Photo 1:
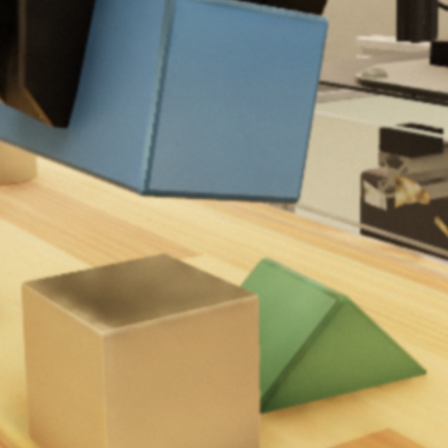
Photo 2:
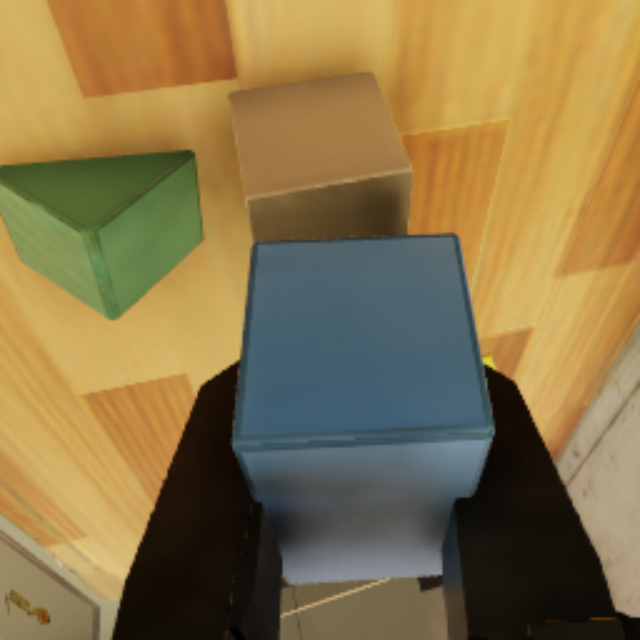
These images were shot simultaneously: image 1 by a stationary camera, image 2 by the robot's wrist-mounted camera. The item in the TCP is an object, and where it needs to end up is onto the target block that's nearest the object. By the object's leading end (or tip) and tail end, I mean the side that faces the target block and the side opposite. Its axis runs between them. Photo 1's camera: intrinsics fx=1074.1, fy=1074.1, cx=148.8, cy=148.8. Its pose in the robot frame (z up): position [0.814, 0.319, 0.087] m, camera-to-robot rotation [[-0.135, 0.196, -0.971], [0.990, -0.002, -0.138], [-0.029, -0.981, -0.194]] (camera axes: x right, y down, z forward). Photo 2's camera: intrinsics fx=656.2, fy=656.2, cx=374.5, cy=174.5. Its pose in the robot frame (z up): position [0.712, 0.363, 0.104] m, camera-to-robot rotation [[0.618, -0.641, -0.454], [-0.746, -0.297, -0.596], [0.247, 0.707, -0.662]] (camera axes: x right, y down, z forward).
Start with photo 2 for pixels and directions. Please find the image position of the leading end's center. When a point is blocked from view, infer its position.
(359, 344)

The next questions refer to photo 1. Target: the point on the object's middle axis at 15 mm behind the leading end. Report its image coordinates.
(132, 76)

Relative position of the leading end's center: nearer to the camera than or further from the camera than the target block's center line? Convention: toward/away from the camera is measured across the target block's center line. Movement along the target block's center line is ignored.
Further

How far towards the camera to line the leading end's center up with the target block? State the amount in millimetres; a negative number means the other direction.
3.8

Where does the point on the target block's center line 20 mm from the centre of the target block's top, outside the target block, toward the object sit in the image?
(132, 170)

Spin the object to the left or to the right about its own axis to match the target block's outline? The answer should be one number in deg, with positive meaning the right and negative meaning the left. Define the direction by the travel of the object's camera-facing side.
-1

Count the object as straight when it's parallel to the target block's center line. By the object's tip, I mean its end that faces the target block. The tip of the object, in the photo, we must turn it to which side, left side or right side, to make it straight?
right

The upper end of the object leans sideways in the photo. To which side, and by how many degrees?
Right, 10°

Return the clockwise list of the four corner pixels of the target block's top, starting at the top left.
(16, 280), (164, 250), (262, 293), (101, 332)

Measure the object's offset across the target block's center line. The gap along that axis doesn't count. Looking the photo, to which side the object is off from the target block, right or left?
Left

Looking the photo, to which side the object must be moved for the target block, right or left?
Right

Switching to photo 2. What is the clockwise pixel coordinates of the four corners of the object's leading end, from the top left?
(250, 237), (459, 229), (431, 416), (290, 423)

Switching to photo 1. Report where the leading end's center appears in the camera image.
(119, 165)

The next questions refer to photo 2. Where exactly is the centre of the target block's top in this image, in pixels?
(334, 238)

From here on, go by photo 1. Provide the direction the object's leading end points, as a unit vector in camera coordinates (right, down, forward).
[-0.14, 0.98, 0.10]

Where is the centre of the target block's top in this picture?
(136, 287)

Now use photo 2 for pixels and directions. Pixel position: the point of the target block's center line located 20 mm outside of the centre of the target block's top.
(359, 331)

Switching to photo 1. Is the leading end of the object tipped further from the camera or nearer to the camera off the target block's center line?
Nearer

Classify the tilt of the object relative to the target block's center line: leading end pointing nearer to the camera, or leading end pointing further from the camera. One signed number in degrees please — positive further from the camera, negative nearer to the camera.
-5

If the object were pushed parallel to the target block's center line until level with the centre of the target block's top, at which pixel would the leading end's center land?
(123, 280)

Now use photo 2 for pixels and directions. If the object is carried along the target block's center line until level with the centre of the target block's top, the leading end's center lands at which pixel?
(335, 252)

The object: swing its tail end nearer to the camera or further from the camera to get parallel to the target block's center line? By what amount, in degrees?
2° further

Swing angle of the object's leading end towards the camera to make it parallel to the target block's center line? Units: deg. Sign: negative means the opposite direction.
2
